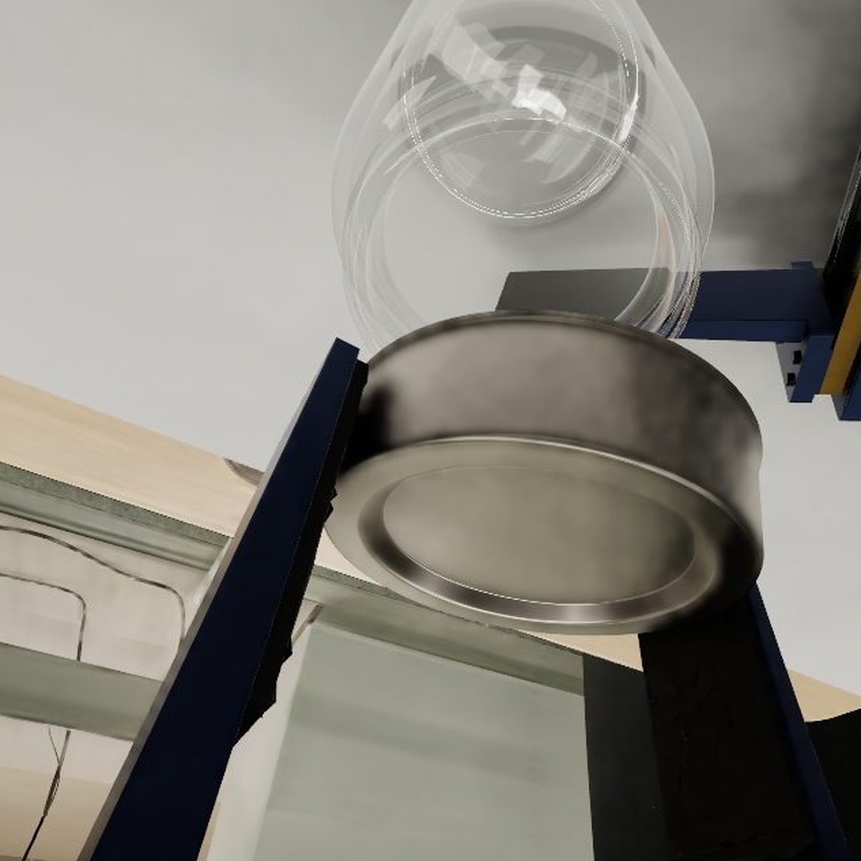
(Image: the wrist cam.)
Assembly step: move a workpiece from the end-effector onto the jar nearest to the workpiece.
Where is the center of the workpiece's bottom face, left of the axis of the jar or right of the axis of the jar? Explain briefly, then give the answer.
Leading end at [543, 461], jar at [518, 301]
Gap along the axis ≈ 15.7 mm
Pushed straight on, it lands at [542, 404]
Its miss has a component of 22.9 px right
Scale that way ≈ 5.36 px/mm
Offset = 22.9 / 5.36 = 4.3 mm
So: Right
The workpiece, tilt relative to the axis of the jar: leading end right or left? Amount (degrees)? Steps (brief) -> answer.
Leading end at [543, 461]
20 mm back along its center line: [531, 561]
If it were straight, that would be at [546, 552]
The difference has a component of 14.9 px left
At about 6.15 px/mm, that's 14.9 / 6.15 = 2.4 mm
Its back end leans asin(2.4 / 20) = 7° that way, so its leading end points right
So: Right, 7°
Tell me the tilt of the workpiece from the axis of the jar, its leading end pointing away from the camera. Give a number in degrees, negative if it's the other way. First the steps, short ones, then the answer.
Leading end at [543, 461]
20 mm back along its center line: [531, 561]
If it were straight, that would be at [546, 552]
The difference has a component of 10.1 px away from the camera
At about 3.42 px/mm, that's 10.1 / 3.42 = 3.0 mm
Its back end leans asin(3.0 / 20) = 9° that way, so its leading end points toward the camera
So: -9
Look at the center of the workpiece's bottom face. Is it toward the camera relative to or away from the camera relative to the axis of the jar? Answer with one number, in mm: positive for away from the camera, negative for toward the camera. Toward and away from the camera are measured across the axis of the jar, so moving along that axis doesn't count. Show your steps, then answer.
Leading end at [543, 461], jar at [518, 301]
Gap along the axis ≈ 15.7 mm
Pushed straight on, it lands at [542, 404]
Its miss has a component of 102.9 px away from the camera
Scale that way ≈ 4.3 px/mm
Offset = 102.9 / 4.3 = 23.9 mm
So: 23.9
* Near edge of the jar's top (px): [512, 103]
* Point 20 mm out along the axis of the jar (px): [517, 375]
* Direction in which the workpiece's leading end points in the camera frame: [0.15, -0.82, 0.55]
